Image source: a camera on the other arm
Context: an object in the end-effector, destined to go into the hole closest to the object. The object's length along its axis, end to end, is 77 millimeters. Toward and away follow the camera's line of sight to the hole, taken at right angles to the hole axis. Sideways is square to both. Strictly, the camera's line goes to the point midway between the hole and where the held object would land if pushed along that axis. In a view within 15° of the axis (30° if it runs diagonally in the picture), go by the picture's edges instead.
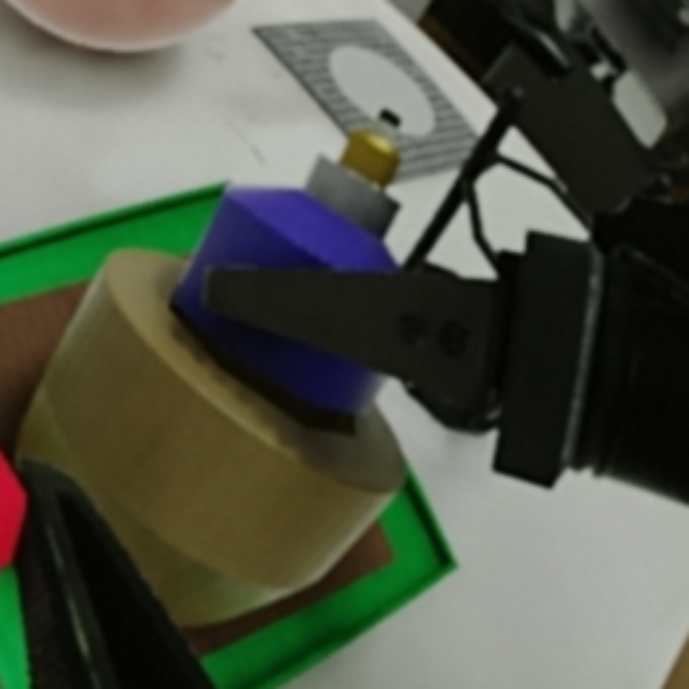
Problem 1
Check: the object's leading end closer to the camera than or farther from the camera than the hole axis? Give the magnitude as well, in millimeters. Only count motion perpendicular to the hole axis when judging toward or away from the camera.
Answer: Hard to tell from this view: somewhere between 6 mm closer and 6 mm farther. A closer look or another angle would help.

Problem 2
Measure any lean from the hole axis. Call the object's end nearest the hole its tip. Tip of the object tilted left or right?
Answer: Right

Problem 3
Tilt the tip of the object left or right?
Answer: Left

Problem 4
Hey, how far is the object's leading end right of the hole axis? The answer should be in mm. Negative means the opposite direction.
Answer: -1

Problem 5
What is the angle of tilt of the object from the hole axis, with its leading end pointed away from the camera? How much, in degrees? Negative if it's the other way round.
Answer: -1.9

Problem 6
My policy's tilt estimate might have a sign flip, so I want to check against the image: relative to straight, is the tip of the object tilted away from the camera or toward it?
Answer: The tip is tilted toward the camera.
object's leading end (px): (271, 343)
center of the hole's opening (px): (266, 355)
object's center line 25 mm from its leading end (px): (312, 271)
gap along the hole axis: 4 mm
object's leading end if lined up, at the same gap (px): (273, 345)
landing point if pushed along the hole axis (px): (265, 353)
